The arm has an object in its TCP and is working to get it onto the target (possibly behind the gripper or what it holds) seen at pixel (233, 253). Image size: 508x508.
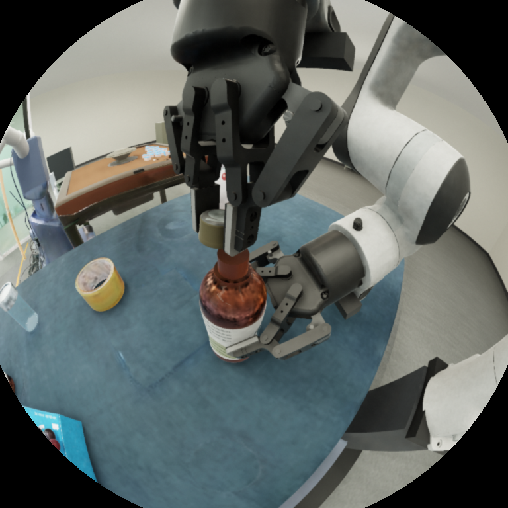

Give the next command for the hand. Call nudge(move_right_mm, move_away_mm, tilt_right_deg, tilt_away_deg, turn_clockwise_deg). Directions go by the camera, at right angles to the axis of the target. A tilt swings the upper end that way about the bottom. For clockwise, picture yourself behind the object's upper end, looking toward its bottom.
nudge(10.9, -6.0, -5, -7, 0)
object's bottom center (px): x=218, y=237
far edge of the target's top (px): x=232, y=242
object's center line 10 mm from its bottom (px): x=219, y=226
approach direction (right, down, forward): [-0.09, 0.74, 0.67]
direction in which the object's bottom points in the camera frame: [-0.16, 0.81, 0.56]
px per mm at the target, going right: 1.3
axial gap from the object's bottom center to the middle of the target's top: 10 mm
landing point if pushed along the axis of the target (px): x=219, y=248
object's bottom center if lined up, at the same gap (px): x=233, y=242
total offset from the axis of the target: 12 mm
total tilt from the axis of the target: 8°
